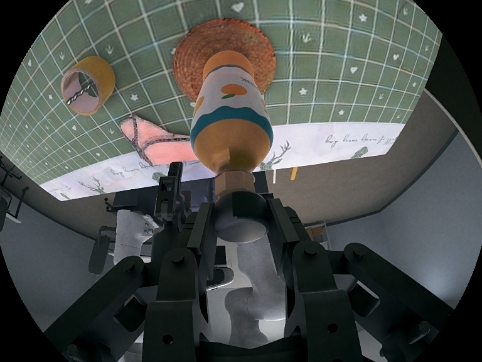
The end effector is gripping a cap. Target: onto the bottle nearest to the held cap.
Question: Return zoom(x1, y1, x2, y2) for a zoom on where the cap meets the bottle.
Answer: zoom(200, 160, 300, 260)
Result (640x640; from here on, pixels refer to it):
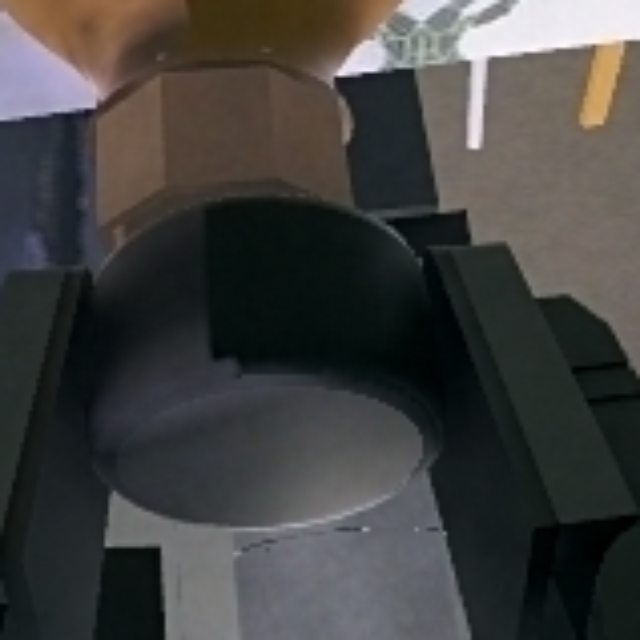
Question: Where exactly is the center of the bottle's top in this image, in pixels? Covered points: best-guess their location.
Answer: (225, 245)
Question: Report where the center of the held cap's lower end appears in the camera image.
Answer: (257, 291)
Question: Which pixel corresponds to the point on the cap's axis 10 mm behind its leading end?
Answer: (264, 385)
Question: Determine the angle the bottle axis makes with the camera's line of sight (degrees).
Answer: 64°
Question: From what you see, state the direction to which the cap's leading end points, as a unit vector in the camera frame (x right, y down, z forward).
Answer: [-0.06, -0.71, 0.70]
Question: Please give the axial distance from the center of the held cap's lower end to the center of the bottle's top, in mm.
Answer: 4.9 mm
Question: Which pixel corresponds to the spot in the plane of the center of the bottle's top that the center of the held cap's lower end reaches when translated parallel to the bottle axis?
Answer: (253, 242)
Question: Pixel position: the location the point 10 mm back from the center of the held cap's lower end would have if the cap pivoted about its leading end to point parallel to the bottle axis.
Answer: (266, 396)
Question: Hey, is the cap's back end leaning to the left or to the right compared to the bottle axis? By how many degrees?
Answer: left, 1°
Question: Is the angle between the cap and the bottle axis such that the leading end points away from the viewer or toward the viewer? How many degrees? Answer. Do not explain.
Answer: away, 13°
